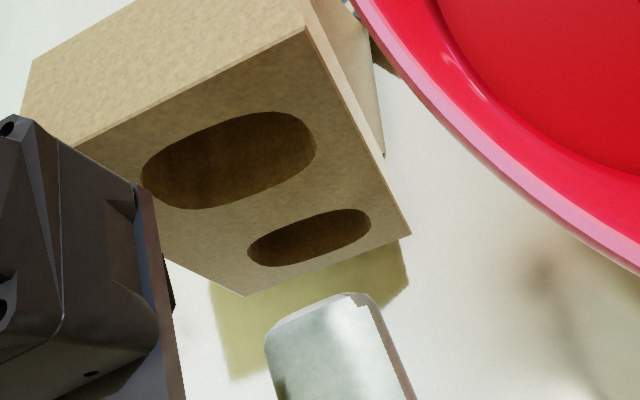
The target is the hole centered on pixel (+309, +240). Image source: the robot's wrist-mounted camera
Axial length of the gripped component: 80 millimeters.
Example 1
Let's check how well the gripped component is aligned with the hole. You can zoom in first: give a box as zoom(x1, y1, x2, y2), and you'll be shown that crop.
zoom(130, 90, 440, 400)
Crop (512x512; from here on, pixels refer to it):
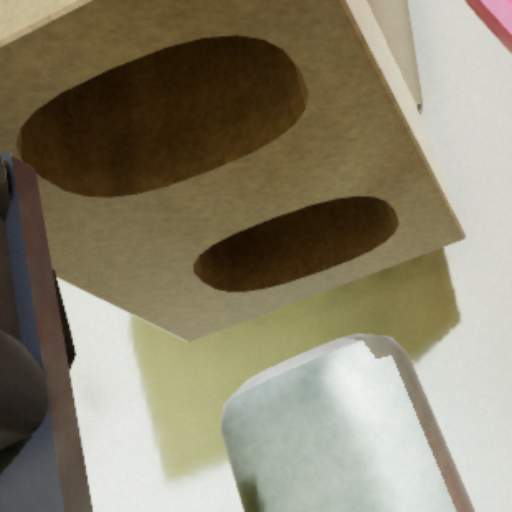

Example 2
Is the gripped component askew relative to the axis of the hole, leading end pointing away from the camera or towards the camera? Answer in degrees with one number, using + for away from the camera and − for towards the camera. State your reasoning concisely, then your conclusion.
If it were straight, the gripped component would be seen about 71° from end-on
It's seen about 79° from end-on
Its rear end leans 79 - 71 = 8° away from the camera, so its leading end points towards the camera
Final answer: -8

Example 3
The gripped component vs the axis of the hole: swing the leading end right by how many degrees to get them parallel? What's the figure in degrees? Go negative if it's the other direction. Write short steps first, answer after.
Leading end at [304, 361]
30 mm back along its center line: [352, 493]
If it were straight, that would be at [333, 498]
The difference has a component of 18.9 px right
At about 4.73 px/mm, that's 18.9 / 4.73 = 4.0 mm
Its rear end leans asin(4.0 / 30) = 8° that way, so its leading end points left
Final answer: +8

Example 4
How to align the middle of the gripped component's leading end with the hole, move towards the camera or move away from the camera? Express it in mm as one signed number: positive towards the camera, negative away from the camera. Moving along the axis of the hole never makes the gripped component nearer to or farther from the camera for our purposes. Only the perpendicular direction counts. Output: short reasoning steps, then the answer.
Leading end at [304, 361], hole at [296, 247]
Gap along the axis ≈ 18.8 mm
Pushed straight in, it lands at [289, 288]
Its miss has a component of 38.0 px away from the camera
Scale that way ≈ 1.88 px/mm
Offset = 38.0 / 1.88 = 20.2 mm
Final answer: +20.2
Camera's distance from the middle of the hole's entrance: 15.7 cm
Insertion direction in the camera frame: [-0.21, -0.82, 0.54]
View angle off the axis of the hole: 62 degrees
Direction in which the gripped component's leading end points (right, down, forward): [-0.35, -0.84, 0.41]
